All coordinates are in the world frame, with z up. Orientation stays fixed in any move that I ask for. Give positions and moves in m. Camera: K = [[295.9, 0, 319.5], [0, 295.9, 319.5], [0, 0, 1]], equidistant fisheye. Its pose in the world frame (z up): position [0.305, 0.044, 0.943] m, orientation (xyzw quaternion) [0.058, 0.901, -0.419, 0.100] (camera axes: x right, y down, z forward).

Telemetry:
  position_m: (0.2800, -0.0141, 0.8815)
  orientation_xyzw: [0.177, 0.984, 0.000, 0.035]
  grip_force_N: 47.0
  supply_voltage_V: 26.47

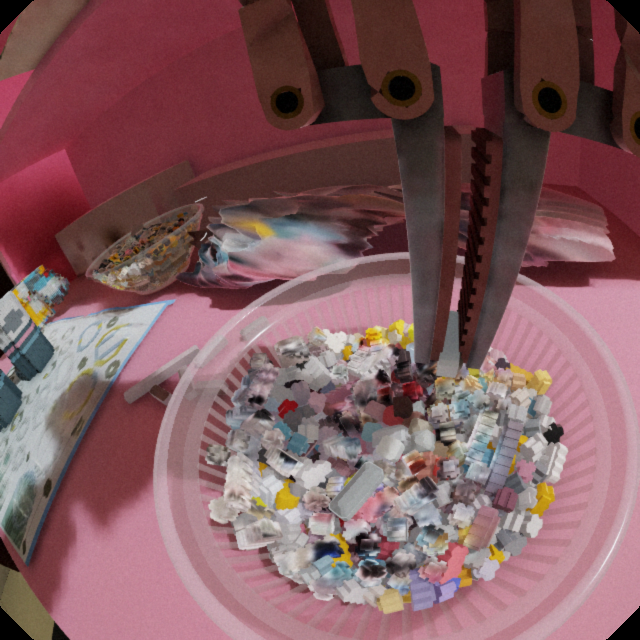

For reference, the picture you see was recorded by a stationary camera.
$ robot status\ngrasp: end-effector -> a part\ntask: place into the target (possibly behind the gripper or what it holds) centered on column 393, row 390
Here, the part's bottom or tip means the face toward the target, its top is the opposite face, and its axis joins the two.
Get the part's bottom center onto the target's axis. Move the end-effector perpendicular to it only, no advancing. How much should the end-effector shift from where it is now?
(0.0186, 0.0065, 0.0000)
